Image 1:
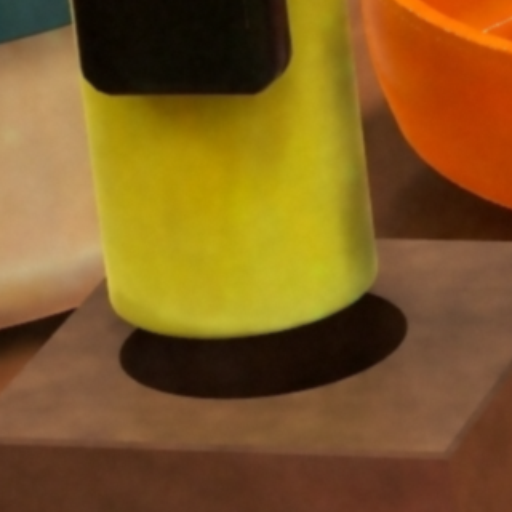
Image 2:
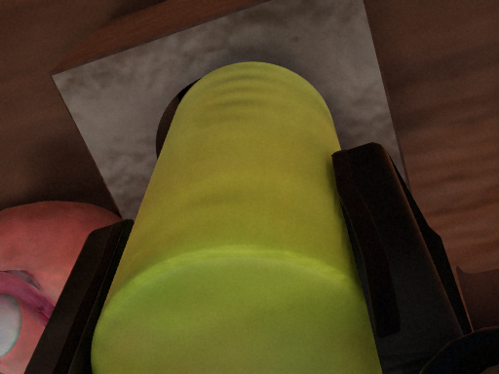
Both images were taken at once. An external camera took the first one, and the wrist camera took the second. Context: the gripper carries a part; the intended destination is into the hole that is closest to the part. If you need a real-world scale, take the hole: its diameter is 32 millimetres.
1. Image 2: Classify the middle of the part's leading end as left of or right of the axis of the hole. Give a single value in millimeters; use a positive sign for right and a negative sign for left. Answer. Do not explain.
2.6
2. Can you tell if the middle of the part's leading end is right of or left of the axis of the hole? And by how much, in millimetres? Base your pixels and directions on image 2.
2.6 mm right
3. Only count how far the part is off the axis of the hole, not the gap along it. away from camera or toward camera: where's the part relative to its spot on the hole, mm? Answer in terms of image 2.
toward camera, 4.4 mm
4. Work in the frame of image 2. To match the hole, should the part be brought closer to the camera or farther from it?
Farther
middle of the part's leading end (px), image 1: [244, 287]
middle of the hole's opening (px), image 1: [263, 340]
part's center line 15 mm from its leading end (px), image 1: [228, 161]
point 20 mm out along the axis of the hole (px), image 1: [242, 171]
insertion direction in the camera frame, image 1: [0.12, 0.92, 0.38]
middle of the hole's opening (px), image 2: [238, 151]
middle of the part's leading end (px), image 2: [252, 140]
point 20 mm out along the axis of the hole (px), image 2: [233, 201]
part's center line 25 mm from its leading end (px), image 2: [250, 208]
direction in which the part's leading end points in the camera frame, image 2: [0.02, -0.47, 0.88]
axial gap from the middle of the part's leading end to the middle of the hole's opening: 4.6 mm
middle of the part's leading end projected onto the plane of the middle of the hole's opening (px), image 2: [253, 130]
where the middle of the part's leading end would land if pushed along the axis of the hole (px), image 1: [249, 325]
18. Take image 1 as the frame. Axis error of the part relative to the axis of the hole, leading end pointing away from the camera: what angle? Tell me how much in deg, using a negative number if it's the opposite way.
0
